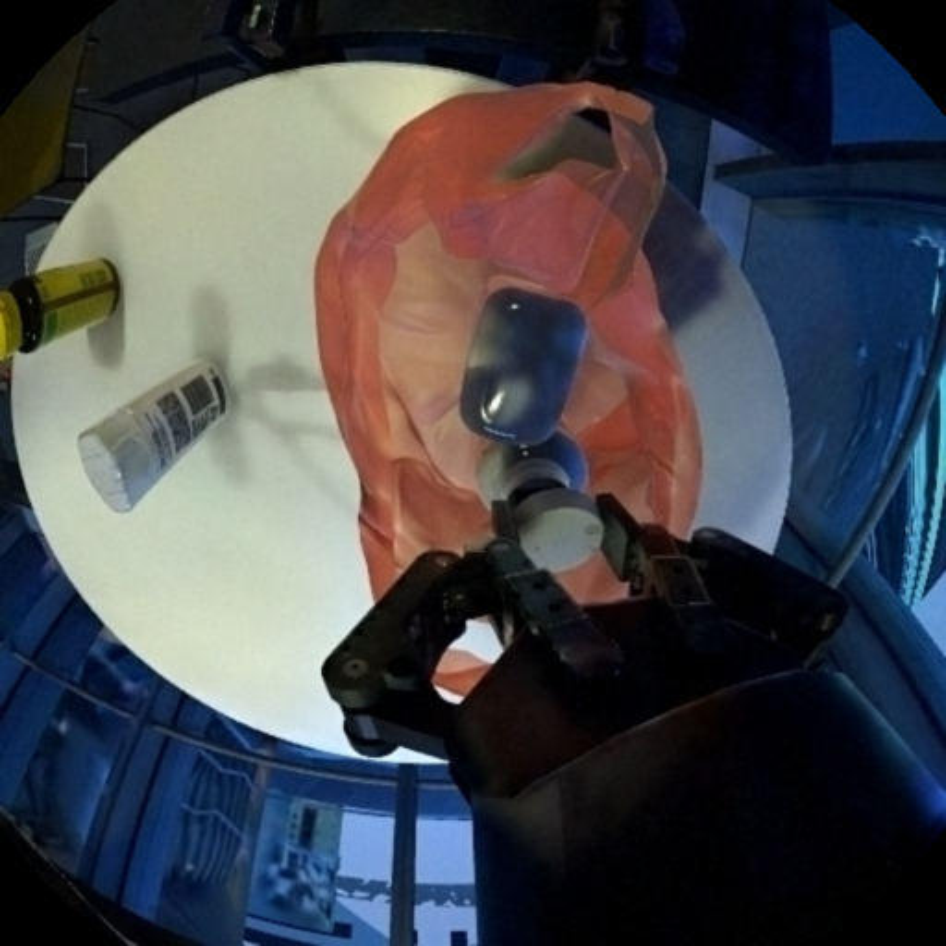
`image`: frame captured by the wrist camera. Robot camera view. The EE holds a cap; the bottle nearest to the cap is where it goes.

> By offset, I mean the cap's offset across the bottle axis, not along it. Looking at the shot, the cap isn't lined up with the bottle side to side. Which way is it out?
Right
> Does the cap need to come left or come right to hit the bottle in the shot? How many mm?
Left, 3.9 mm
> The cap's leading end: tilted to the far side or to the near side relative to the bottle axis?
near side
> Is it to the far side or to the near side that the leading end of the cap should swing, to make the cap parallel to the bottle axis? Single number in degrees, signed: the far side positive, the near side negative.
6
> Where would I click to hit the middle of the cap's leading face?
[553, 523]
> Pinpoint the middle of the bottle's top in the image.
[539, 507]
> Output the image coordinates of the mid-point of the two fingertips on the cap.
[551, 517]
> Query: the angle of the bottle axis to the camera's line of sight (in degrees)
38
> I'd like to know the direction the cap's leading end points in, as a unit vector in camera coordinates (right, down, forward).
[-0.04, -0.61, 0.79]
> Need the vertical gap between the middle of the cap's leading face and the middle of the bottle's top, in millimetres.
12.9
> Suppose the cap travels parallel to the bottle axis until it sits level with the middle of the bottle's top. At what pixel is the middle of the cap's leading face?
[548, 505]
